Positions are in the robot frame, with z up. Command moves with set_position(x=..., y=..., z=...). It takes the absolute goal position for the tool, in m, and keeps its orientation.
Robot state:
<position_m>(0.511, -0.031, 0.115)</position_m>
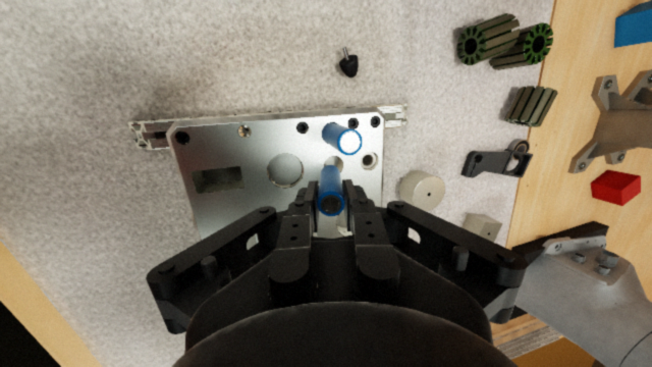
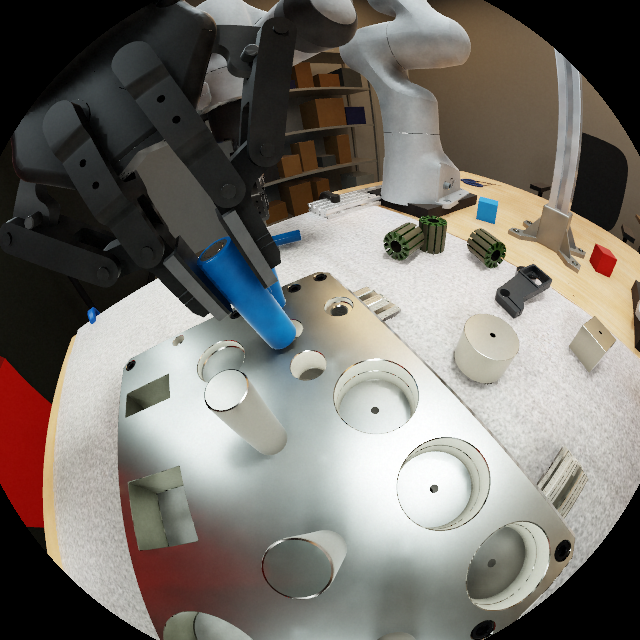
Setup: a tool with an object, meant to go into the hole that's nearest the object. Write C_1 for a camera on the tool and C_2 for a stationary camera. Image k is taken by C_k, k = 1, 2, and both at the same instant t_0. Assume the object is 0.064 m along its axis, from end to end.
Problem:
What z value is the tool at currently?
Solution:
0.115 m
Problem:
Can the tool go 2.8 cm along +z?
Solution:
set_position(x=0.511, y=-0.031, z=0.143)
